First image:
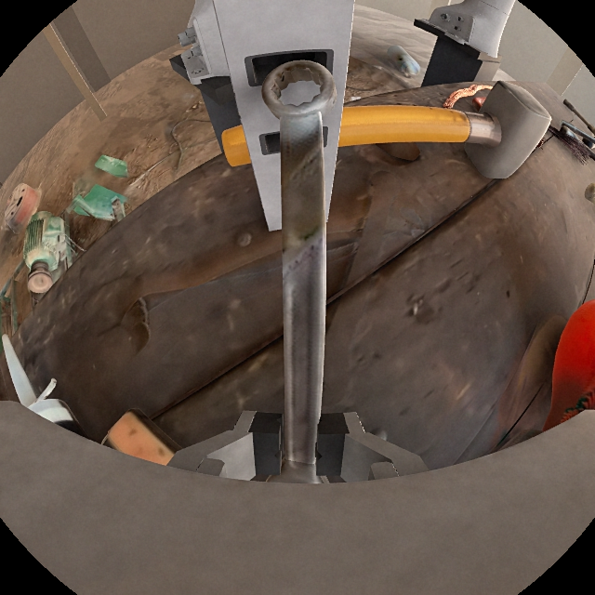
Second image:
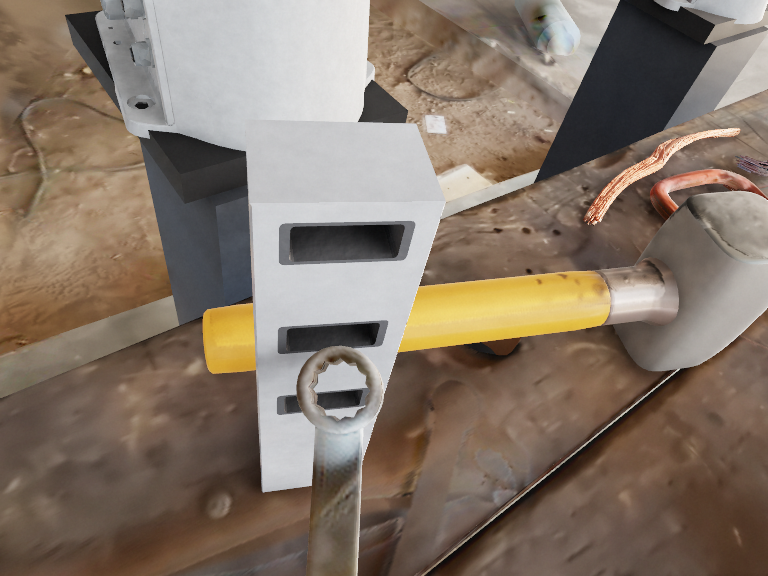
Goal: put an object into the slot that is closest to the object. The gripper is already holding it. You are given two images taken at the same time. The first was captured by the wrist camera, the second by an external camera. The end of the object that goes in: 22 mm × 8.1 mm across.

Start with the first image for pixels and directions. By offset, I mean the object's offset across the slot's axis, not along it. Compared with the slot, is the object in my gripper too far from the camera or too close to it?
It's too close to the camera.
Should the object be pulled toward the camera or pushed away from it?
pushed
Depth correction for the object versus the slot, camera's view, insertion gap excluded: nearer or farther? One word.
farther
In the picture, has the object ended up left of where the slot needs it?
No
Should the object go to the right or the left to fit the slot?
It should go to the left.
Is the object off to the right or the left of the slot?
It's off to the right.
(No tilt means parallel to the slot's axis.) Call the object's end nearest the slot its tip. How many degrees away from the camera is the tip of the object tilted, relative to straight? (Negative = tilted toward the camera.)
-23°
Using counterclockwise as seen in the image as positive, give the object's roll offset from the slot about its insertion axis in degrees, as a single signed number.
15
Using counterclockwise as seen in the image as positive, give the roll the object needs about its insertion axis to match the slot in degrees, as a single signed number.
-15
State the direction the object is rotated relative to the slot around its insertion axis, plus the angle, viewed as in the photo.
counterclockwise, 15°
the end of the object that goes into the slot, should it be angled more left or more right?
left
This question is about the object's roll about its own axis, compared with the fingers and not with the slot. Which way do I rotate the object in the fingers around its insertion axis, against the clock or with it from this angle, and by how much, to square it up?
With the clock, 12°
